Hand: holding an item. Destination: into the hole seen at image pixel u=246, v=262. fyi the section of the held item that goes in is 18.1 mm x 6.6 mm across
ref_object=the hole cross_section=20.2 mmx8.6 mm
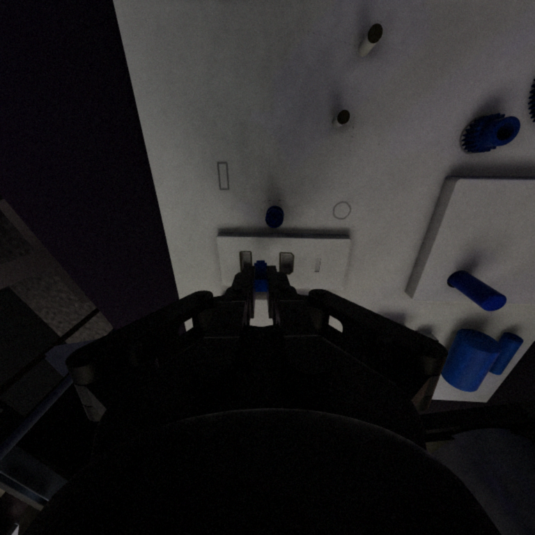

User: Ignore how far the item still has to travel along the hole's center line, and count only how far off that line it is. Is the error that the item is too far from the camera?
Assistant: No
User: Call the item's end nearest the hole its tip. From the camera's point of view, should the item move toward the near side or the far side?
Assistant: Toward the far side.
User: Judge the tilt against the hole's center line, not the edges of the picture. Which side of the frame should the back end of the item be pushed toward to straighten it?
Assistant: Left
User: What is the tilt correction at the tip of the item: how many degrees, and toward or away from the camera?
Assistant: 5° toward the camera
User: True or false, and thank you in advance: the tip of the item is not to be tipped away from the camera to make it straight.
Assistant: True
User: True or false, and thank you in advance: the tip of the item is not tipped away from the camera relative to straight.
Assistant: False
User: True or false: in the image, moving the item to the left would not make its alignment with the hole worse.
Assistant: True
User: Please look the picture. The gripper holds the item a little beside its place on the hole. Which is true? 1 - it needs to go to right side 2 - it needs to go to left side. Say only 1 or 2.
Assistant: 2
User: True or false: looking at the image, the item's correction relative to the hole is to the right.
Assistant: False
